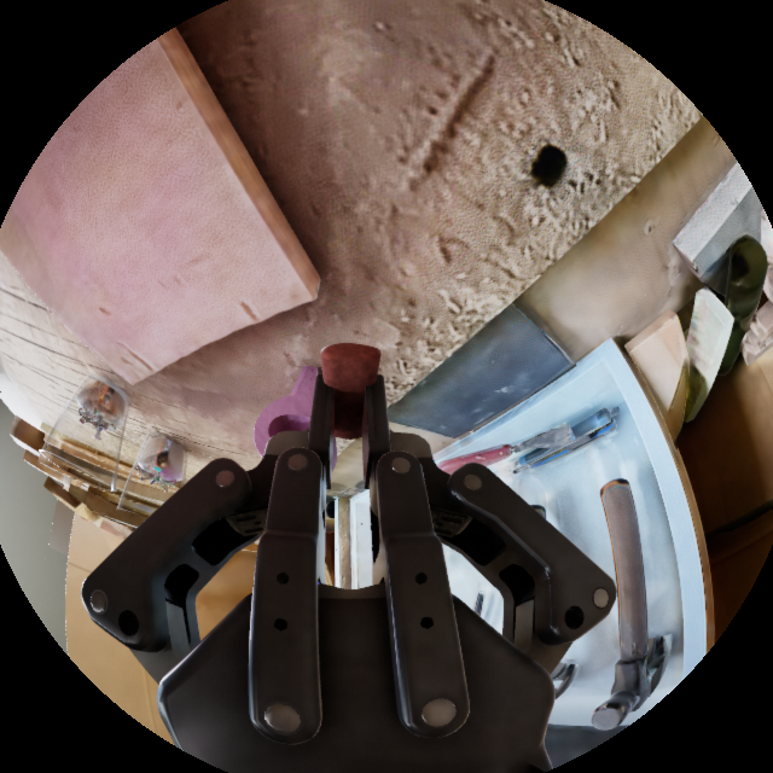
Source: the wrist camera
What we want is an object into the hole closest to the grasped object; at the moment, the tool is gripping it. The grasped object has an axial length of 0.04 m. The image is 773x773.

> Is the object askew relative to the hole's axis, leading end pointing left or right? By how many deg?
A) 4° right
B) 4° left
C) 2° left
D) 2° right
B
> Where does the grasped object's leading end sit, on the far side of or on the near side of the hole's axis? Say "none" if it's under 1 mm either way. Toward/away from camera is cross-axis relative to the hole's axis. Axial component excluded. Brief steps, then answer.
Leading end at (347, 429), hole at (292, 429)
Gap along the axis ≈ 9.1 mm
Pushed straight in, it lands at (348, 439)
Its miss has a component of 20.5 px to the near side
Scale that way ≈ 1.97 px/mm
Offset = 20.5 / 1.97 = 10.4 mm
So: Near side
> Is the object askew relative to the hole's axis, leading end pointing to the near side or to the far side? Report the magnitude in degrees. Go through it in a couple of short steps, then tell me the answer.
Leading end at (347, 429)
30 mm back along its center line: (350, 374)
If it were straight, that would be at (347, 387)
The difference has a component of 14.3 px to the far side
At about 2.37 px/mm, that's 14.3 / 2.37 = 6.0 mm
Its back end leans asin(6.0 / 30) = 12° that way, so its leading end points to the near side
So: 12° to the near side
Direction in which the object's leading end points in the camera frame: [-0.12, 0.75, 0.65]
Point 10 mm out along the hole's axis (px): (288, 418)
